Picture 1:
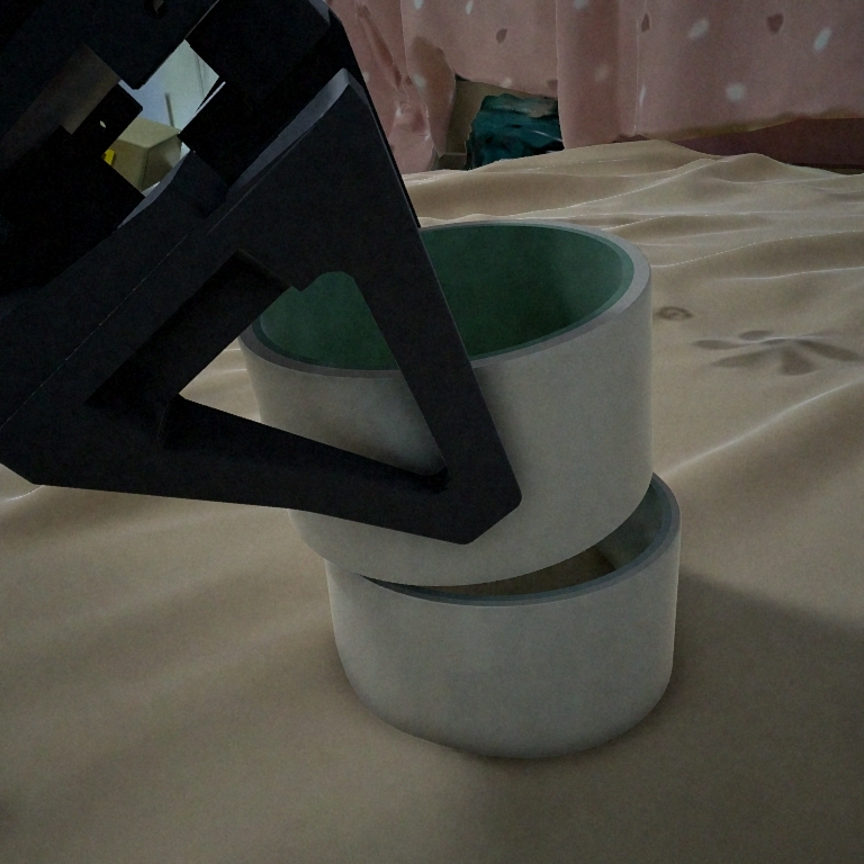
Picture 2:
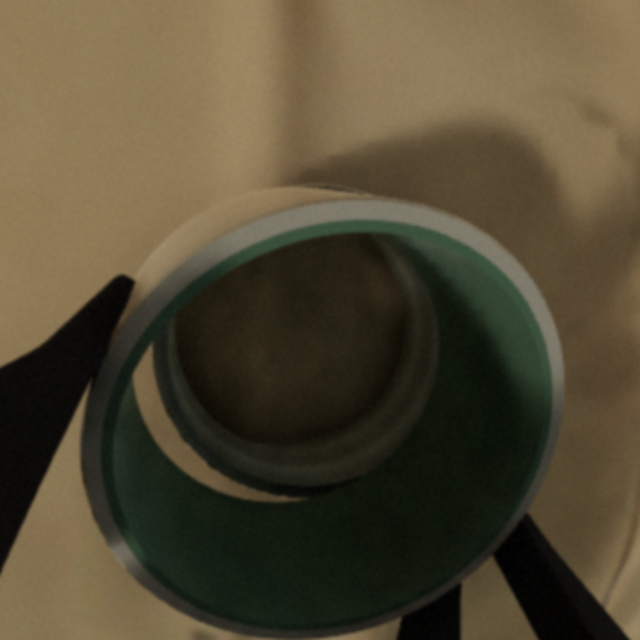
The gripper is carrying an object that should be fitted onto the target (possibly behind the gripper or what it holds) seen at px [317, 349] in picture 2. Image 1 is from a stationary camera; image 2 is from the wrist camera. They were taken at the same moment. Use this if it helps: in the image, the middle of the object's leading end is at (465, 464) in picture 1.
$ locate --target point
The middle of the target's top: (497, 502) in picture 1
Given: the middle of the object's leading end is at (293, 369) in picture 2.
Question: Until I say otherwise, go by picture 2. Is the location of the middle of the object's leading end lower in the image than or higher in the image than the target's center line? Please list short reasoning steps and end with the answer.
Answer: Leading end at (293, 369), target at (317, 349)
Gap along the axis ≈ 8.6 mm
Pushed straight on, it lands at (288, 362)
Its miss has a component of 12.1 px down in the image
Scale that way ≈ 3.82 px/mm
Offset = 12.1 / 3.82 = 3.2 mm
So: lower
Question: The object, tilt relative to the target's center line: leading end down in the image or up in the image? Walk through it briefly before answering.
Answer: Leading end at (293, 369)
30 mm back along its center line: (326, 422)
If it were straight, that would be at (318, 402)
The difference has a component of 21.1 px down in the image
At about 4.99 px/mm, that's 21.1 / 4.99 = 4.2 mm
Its tail end leans asin(4.2 / 30) = 8° that way, so its leading end points up in the image
So: up
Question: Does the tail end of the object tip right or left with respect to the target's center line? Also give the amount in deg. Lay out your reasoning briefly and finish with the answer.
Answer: Leading end at (293, 369)
30 mm back along its center line: (326, 422)
If it were straight, that would be at (318, 402)
The difference has a component of 8.6 px right
At about 5.22 px/mm, that's 8.6 / 5.22 = 1.6 mm
Its tail end leans asin(1.6 / 30) = 3° that way, so its leading end points left
So: 3° right
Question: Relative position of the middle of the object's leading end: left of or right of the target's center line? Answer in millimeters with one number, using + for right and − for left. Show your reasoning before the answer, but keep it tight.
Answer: Leading end at (293, 369), target at (317, 349)
Gap along the axis ≈ 8.6 mm
Pushed straight on, it lands at (288, 362)
Its miss has a component of 28.9 px left
Scale that way ≈ 3.87 px/mm
Offset = 28.9 / 3.87 = 7.5 mm
So: -7.5
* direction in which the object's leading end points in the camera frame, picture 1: [0.14, 0.85, 0.50]
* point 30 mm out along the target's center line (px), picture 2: (346, 374)
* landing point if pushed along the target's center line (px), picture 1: (467, 496)
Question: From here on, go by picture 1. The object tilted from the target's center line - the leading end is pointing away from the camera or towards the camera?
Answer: away
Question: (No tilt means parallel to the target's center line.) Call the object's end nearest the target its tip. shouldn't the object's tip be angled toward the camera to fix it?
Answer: yes
